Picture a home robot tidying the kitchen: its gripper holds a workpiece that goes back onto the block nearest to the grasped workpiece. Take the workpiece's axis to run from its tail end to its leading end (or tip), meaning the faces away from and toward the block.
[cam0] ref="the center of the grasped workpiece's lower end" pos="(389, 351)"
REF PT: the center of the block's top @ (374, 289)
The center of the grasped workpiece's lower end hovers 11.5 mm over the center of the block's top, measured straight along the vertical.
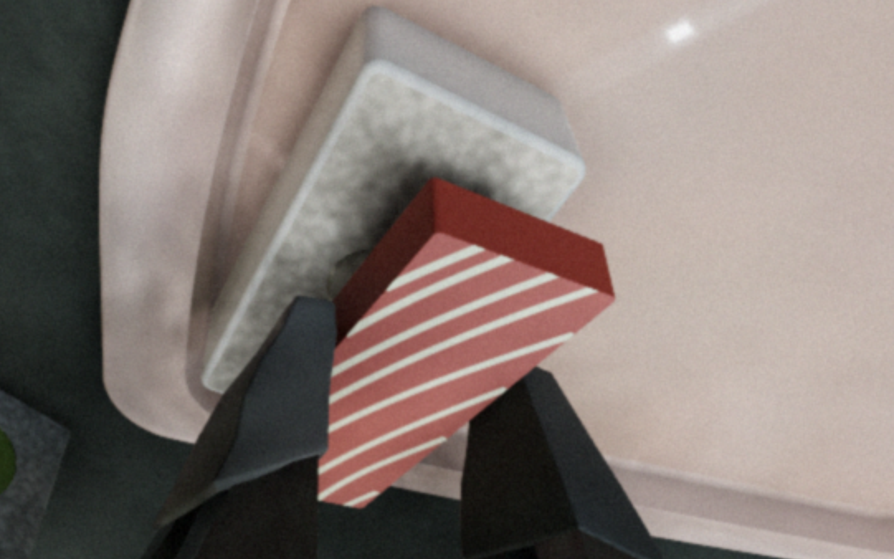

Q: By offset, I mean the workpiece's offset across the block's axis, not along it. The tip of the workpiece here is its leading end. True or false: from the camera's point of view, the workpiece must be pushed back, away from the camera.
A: False
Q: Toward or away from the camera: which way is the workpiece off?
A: Away from the camera
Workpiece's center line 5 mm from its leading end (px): (390, 378)
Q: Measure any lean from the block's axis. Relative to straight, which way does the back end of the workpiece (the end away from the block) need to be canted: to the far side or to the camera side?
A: Camera side
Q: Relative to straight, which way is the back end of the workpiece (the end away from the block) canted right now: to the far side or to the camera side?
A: Far side
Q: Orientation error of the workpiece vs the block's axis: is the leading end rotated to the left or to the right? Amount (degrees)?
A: 1 deg right
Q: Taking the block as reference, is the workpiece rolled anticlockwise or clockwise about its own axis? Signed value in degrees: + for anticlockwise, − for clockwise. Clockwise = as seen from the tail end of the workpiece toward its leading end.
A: 0
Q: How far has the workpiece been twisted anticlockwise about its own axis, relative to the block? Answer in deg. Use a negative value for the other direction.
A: 0
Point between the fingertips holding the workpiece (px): (404, 341)
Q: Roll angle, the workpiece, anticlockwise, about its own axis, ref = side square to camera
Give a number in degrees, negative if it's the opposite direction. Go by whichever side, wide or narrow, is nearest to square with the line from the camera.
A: -29
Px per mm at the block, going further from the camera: 4.7
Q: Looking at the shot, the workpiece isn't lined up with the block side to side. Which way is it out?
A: Right
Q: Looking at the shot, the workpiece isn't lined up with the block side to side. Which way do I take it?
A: Left
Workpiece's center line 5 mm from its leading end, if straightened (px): (390, 374)
